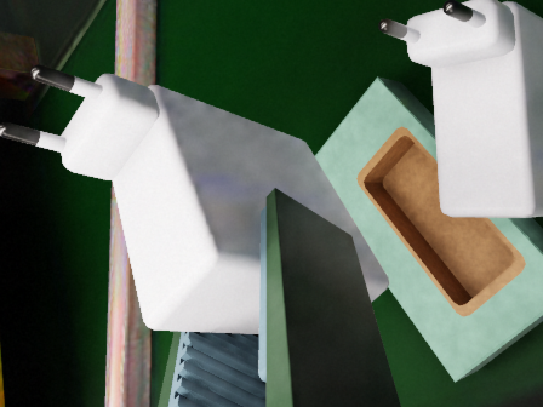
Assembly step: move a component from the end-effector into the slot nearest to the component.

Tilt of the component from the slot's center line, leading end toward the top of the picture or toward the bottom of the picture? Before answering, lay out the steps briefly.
Leading end at (320, 230)
50 mm back along its center line: (189, 201)
If it were straight, that would be at (189, 241)
The difference has a component of 40.7 px toward the top of the picture
At about 4.06 px/mm, that's 40.7 / 4.06 = 10.0 mm
Its back end leans asin(10.0 / 50) = 12° that way, so its leading end points toward the bottom of the picture
Final answer: down
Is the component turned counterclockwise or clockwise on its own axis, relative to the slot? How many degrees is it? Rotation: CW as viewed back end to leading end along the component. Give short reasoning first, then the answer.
Across its leading end, its midline runs from (295, 256) to (346, 204)
Matched to the slot, that would run from (295, 255) to (346, 204)
So it's rolled about 0°
Final answer: 0 degrees
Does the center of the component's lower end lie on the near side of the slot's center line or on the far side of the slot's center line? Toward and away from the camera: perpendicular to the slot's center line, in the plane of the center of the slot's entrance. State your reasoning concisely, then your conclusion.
Leading end at (320, 230), slot at (430, 215)
Gap along the axis ≈ 58.4 mm
Pushed straight in, it lands at (417, 222)
Its miss has a component of 13.4 px to the far side
Scale that way ≈ 2.35 px/mm
Offset = 13.4 / 2.35 = 5.7 mm
Final answer: far side
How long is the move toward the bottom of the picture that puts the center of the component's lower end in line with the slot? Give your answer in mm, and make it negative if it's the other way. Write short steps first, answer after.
Leading end at (320, 230), slot at (430, 215)
Gap along the axis ≈ 58.4 mm
Pushed straight in, it lands at (417, 222)
Its miss has a component of 5.6 px toward the bottom of the picture
Scale that way ≈ 2.67 px/mm
Offset = 5.6 / 2.67 = 2.1 mm
Final answer: -2.1
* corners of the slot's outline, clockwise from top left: (404, 131), (518, 258), (459, 309), (360, 182)
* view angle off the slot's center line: 29 degrees
